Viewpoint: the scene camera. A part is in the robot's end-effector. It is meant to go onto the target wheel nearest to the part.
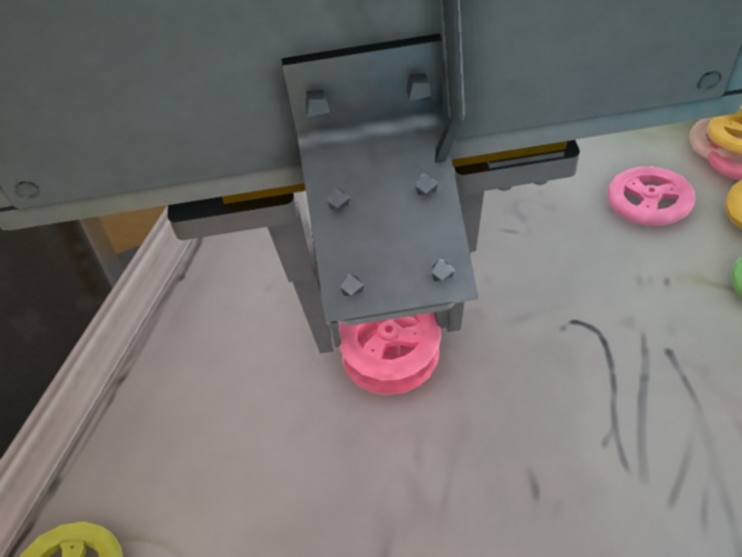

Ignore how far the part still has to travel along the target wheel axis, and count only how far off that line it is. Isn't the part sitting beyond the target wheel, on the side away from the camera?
No
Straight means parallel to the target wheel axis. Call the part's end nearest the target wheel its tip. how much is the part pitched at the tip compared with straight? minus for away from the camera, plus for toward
-8°
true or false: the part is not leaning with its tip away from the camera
false
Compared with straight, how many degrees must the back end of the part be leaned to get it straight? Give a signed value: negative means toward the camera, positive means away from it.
+8°
